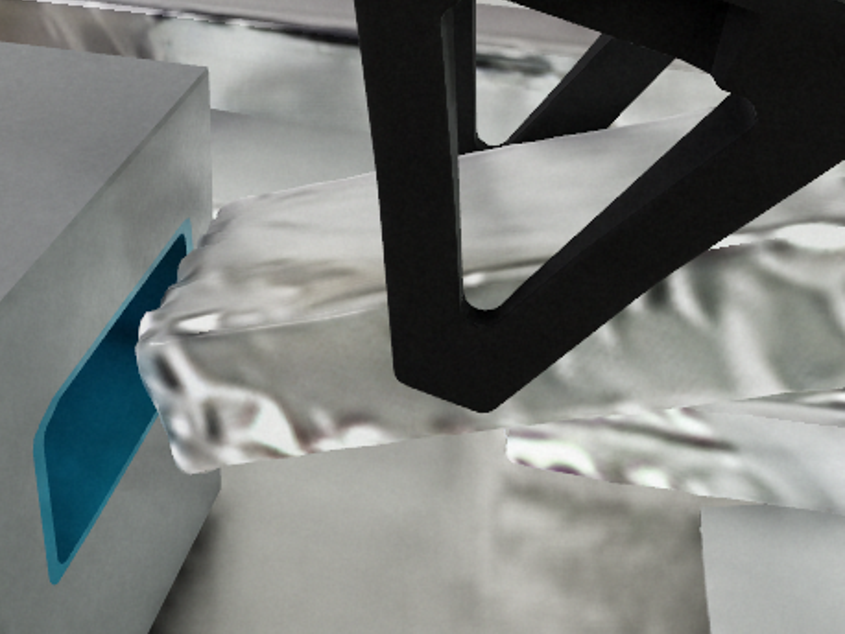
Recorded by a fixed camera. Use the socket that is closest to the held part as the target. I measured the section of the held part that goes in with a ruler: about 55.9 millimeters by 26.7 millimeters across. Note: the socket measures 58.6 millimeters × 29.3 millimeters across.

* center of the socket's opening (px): [127, 385]
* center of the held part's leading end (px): [192, 327]
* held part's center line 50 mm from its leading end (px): [482, 280]
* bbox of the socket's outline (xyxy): [41, 224, 191, 574]
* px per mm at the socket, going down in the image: 6.1
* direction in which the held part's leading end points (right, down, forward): [-0.93, 0.18, 0.31]
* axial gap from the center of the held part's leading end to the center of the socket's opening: 7.3 mm
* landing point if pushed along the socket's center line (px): [153, 319]
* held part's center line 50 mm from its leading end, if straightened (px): [486, 380]
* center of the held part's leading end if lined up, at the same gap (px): [168, 393]
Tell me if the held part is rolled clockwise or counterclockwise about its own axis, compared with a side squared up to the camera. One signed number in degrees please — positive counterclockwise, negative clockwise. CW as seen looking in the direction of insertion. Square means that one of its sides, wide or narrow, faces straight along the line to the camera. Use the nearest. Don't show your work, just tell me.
24
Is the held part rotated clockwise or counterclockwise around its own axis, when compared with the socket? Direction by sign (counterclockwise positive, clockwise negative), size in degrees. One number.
-6
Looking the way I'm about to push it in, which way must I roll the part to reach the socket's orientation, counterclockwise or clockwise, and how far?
Counterclockwise, 6°.
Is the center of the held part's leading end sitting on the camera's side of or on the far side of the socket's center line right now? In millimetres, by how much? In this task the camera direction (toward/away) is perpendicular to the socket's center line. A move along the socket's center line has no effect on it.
far side, 6.2 mm
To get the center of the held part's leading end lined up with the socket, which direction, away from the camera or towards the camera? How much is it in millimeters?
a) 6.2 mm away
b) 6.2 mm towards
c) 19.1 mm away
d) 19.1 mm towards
b
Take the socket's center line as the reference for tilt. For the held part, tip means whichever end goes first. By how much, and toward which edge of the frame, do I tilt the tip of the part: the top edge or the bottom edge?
18° toward the top edge
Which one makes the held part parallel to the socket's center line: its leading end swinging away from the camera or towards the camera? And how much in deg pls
towards, 6°
